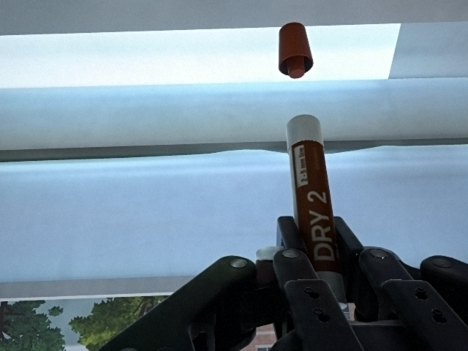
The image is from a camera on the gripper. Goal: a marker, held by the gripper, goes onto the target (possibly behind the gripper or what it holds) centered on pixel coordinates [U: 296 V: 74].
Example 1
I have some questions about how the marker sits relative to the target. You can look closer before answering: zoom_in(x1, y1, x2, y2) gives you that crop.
zoom_in(210, 20, 390, 200)
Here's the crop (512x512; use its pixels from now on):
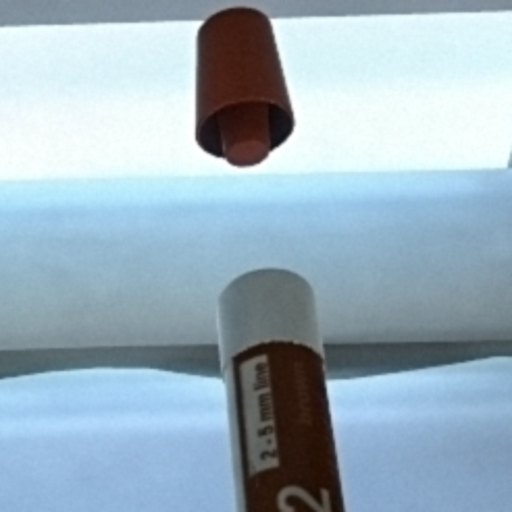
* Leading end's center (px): [264, 299]
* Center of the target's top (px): [247, 154]
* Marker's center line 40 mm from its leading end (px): [288, 487]
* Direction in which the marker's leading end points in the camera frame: [0.01, -0.83, 0.55]
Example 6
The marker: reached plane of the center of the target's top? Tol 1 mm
No
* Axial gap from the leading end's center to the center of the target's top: 28.8 mm
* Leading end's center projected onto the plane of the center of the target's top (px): [249, 165]
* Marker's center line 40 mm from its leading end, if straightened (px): [289, 510]
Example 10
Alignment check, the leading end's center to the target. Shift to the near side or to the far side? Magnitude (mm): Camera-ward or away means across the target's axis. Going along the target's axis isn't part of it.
Near side, 3.6 mm
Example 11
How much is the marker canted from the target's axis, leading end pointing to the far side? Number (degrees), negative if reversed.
+14
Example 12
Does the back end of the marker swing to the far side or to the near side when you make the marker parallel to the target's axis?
Far side
